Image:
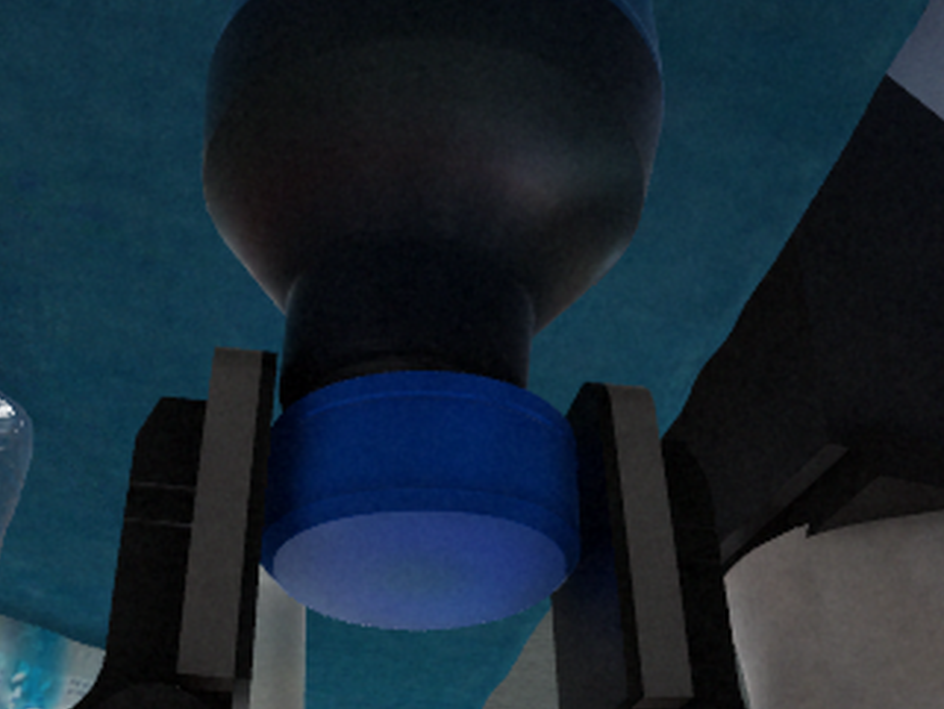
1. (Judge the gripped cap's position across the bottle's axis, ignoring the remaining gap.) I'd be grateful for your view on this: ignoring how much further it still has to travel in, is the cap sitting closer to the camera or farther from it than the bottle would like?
farther

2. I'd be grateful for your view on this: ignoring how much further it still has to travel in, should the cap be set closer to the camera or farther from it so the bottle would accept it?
closer

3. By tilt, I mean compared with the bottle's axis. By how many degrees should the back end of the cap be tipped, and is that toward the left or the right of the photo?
5°, toward the left.

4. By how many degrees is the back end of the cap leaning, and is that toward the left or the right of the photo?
5°, toward the right.

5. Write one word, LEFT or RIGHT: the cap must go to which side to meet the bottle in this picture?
LEFT

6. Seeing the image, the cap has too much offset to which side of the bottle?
The right

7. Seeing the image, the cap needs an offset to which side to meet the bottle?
The left
